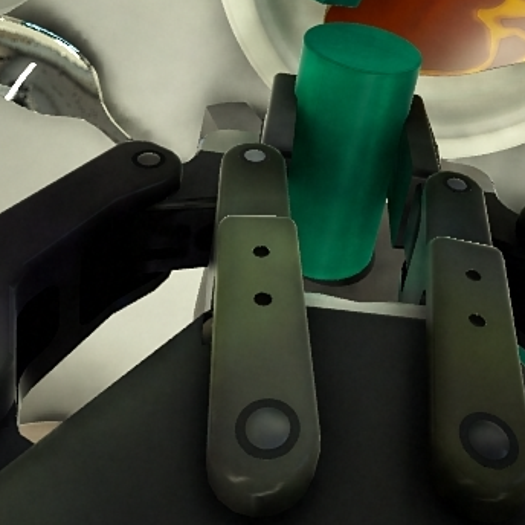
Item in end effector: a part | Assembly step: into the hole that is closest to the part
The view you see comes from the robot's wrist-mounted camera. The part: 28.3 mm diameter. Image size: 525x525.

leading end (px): (321,243)
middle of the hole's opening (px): (325,245)
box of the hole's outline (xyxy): [275, 209, 374, 286]
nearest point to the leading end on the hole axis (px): (339,206)
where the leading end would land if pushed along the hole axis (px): (307,283)
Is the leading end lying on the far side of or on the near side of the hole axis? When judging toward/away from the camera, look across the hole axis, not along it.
near side
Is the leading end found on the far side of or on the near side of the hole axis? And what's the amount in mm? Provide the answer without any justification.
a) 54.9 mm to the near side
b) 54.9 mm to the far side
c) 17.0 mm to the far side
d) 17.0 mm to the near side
d
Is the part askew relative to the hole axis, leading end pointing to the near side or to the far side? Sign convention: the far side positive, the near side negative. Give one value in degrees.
-3
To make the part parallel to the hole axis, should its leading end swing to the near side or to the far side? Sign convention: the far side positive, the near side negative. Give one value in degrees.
3
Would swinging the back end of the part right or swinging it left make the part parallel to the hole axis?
right
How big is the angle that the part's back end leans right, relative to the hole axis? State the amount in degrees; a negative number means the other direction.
-6
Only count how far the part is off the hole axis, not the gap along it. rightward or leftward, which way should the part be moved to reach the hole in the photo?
rightward
